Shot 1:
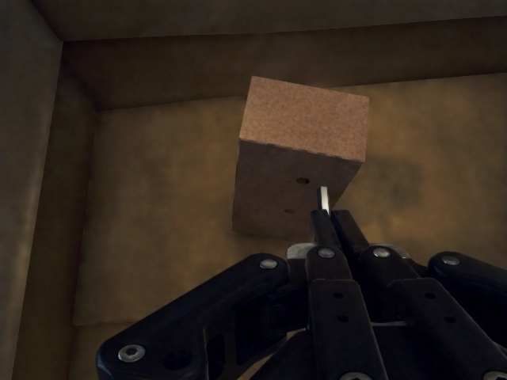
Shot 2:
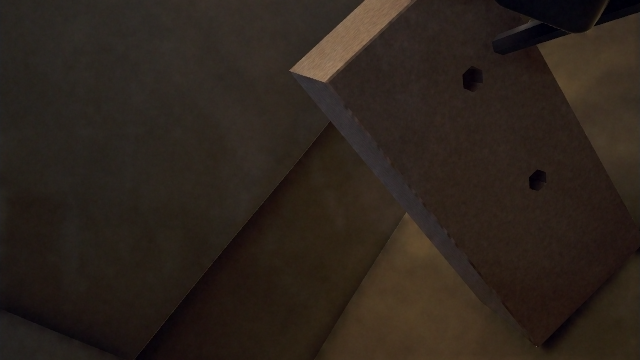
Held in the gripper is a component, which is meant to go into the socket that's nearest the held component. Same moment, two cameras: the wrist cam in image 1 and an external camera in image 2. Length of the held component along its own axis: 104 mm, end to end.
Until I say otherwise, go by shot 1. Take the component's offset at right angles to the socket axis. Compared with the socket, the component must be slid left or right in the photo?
Left

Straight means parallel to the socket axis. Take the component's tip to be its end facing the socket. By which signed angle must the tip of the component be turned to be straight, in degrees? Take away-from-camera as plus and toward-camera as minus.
-12°

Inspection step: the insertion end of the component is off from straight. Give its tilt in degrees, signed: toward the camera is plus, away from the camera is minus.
-12°

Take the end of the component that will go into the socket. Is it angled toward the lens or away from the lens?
Away from the lens

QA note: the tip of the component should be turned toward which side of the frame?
Right

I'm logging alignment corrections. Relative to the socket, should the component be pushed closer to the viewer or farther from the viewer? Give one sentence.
It should be pushed farther from the viewer.
